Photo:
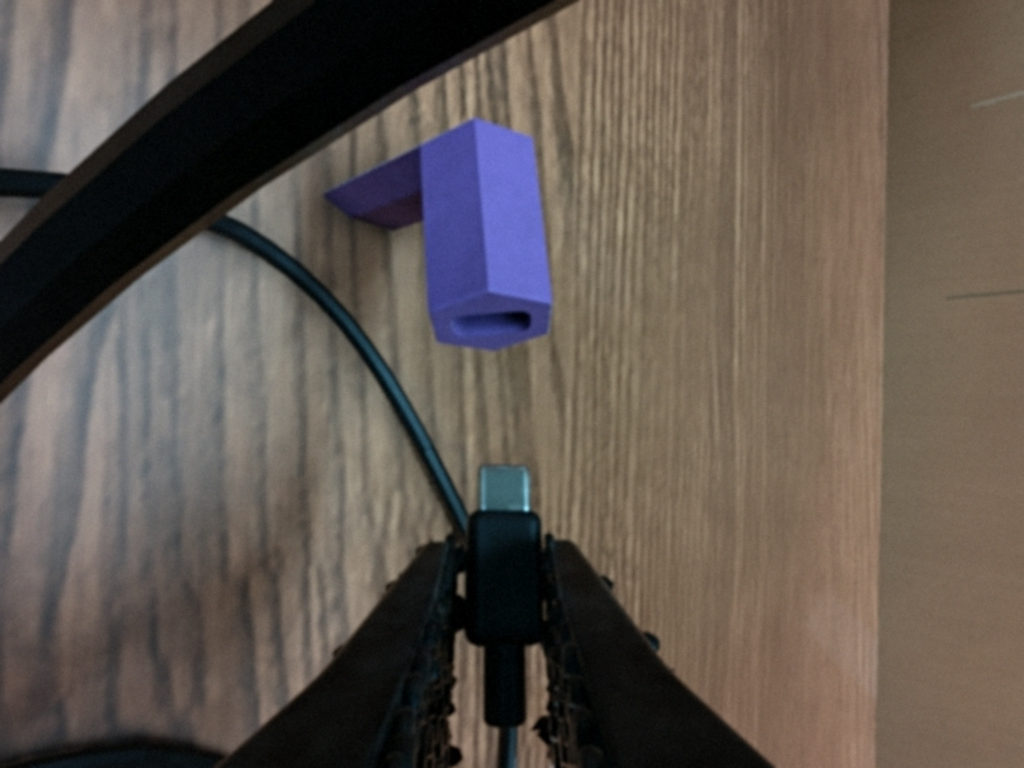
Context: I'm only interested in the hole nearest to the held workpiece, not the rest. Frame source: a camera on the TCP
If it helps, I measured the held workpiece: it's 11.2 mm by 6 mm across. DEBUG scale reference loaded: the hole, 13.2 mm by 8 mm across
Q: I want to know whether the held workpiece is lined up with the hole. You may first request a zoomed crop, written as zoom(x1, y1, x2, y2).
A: zoom(140, 170, 700, 730)
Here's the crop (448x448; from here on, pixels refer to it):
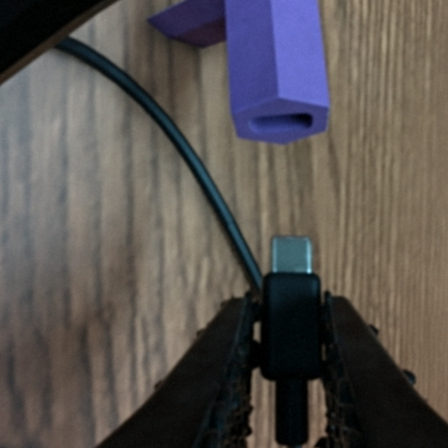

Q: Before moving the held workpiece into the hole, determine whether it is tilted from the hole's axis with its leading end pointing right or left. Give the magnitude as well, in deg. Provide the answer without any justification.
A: Right, 4 degrees

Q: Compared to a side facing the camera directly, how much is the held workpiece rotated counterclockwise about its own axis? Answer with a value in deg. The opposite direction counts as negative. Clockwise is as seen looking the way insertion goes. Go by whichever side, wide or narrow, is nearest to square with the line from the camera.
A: -10

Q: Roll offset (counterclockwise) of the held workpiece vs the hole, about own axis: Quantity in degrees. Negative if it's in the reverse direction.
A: -11

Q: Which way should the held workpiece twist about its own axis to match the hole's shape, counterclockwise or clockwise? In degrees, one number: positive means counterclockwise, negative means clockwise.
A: +11

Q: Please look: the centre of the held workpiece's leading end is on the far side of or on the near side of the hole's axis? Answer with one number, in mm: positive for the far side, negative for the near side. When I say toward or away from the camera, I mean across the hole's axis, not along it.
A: +1
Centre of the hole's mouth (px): [281, 123]
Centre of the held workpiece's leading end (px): [290, 235]
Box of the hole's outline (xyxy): [249, 112, 313, 133]
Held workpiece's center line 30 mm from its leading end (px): [291, 405]
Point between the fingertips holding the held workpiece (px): [289, 323]
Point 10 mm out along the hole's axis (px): [285, 168]
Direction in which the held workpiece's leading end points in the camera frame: [-0.01, -0.94, 0.33]
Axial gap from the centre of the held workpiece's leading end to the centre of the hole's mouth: 24 mm
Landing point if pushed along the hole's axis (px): [281, 124]
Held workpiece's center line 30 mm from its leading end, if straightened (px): [304, 405]
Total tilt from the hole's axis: 4 degrees
